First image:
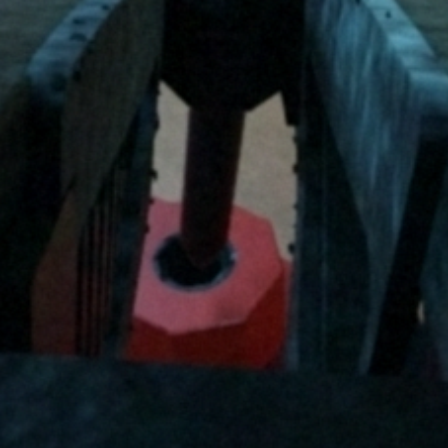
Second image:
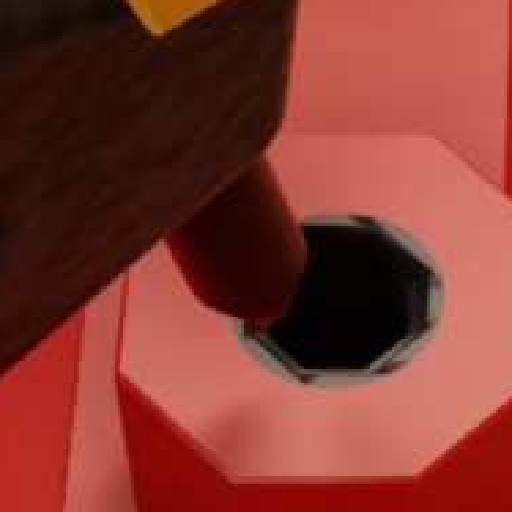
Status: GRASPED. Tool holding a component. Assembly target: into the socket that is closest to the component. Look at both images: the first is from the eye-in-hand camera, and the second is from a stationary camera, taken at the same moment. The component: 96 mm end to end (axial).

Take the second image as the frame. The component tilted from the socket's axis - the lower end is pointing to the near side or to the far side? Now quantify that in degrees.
far side, 11°
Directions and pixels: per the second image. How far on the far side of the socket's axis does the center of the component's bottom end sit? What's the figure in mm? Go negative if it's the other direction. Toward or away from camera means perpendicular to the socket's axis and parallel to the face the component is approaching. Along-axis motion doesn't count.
-3.3
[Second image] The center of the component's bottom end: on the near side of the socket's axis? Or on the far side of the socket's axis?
near side
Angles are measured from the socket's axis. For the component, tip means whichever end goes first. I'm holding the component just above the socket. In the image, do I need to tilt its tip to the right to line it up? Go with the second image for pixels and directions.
No
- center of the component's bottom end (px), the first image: (201, 259)
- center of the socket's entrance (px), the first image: (194, 259)
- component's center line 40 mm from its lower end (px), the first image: (223, 54)
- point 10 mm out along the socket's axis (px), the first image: (189, 204)
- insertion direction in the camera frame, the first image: [0.00, 0.80, 0.60]
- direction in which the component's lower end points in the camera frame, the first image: [-0.13, 0.66, 0.74]
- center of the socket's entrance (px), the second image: (337, 298)
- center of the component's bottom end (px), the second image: (266, 303)
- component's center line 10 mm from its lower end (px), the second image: (228, 226)
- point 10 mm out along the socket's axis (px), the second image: (328, 186)
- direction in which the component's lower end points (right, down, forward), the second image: [-0.02, 0.42, 0.91]
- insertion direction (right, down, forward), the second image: [-0.12, 0.61, 0.79]
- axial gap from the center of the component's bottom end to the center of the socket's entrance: 5.1 mm
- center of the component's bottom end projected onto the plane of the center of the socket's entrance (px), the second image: (272, 358)
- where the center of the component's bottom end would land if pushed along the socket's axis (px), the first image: (203, 286)
